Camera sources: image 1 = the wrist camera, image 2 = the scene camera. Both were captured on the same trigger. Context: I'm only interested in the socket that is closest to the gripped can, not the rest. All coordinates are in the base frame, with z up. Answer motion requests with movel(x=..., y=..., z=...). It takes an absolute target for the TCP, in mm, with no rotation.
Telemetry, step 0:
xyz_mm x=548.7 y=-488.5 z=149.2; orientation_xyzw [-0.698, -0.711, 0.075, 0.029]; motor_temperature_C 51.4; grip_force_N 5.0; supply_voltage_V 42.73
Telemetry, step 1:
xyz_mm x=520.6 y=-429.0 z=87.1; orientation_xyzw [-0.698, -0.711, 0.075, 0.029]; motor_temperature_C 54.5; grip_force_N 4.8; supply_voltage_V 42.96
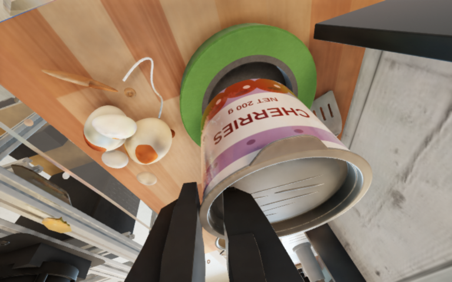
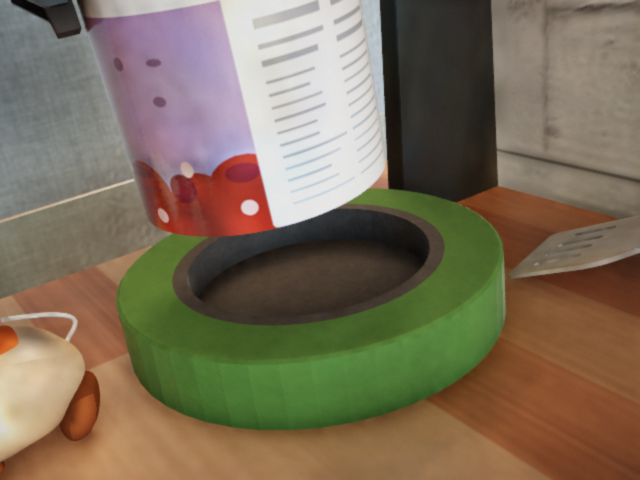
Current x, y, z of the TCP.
x=520.6 y=-429.0 z=87.1
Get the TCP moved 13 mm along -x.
movel(x=507.6, y=-429.0, z=87.1)
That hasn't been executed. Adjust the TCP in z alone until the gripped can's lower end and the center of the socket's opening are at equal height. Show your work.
Now at x=520.6 y=-429.0 z=87.1
Move by x=0.0 y=0.0 z=-23.9
x: 520.6 + 0.0 = 520.6
y: -429.0 + 0.0 = -429.0
z: 87.1 - 23.9 = 63.2
Final answer: movel(x=520.6, y=-429.0, z=63.2)
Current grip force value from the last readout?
4.8 N
